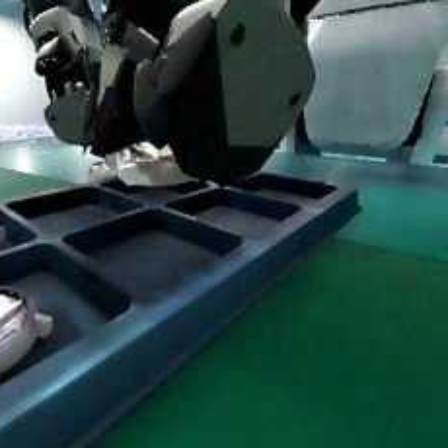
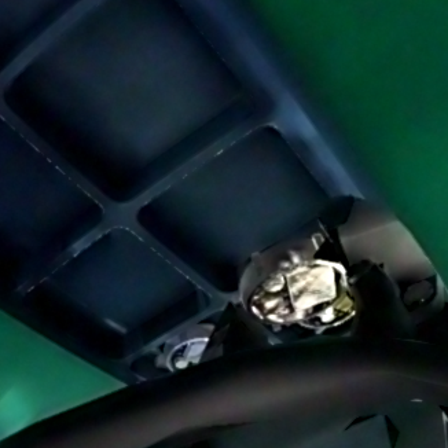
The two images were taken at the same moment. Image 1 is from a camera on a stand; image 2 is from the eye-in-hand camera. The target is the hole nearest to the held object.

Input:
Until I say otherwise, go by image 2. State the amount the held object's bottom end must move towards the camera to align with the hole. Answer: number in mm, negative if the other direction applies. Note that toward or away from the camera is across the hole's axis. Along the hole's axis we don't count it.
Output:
-1.0
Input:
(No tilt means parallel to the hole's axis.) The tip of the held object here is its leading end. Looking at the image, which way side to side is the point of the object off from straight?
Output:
Left
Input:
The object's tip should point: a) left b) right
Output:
b
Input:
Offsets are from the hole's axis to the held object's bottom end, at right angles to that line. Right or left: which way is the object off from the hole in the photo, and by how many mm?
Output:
Right, 10.7 mm
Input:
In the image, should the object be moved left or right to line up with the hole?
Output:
Left
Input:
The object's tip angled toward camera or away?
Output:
toward
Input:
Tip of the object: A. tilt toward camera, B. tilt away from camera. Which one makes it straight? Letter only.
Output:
B
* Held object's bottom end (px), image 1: [166, 171]
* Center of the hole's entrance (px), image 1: [153, 238]
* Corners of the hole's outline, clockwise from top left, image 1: [57, 238], [154, 207], [249, 239], [151, 296]
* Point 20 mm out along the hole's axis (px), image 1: [153, 197]
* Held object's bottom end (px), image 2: [290, 272]
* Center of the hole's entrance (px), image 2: [245, 219]
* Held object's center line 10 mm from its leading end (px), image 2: [299, 295]
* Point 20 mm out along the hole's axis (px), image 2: [254, 254]
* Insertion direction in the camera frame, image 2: [-0.25, -0.66, 0.71]
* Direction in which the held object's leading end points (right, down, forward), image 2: [-0.31, -0.74, 0.60]
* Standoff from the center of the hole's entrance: 33.8 mm
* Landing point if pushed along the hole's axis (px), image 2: [271, 209]
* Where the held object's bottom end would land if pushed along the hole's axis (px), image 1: [165, 248]
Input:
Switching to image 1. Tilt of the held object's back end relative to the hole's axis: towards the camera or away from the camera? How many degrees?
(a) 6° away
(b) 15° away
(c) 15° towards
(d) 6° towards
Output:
d
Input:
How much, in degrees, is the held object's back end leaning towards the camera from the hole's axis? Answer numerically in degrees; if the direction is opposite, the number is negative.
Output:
+6
